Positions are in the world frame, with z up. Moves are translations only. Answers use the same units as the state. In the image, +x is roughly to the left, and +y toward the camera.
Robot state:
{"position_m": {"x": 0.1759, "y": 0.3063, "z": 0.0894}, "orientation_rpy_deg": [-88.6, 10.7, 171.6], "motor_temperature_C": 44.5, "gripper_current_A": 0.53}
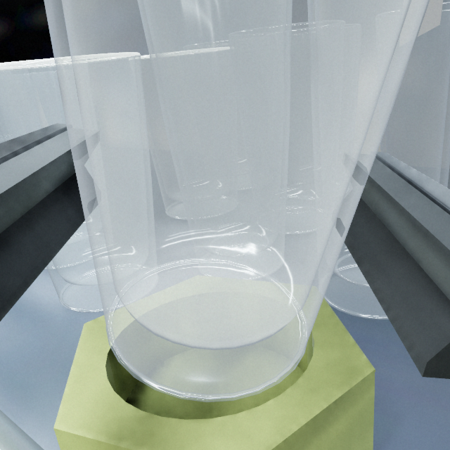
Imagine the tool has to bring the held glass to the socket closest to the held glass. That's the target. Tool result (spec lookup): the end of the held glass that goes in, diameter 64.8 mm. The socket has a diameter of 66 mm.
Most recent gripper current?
0.53 A
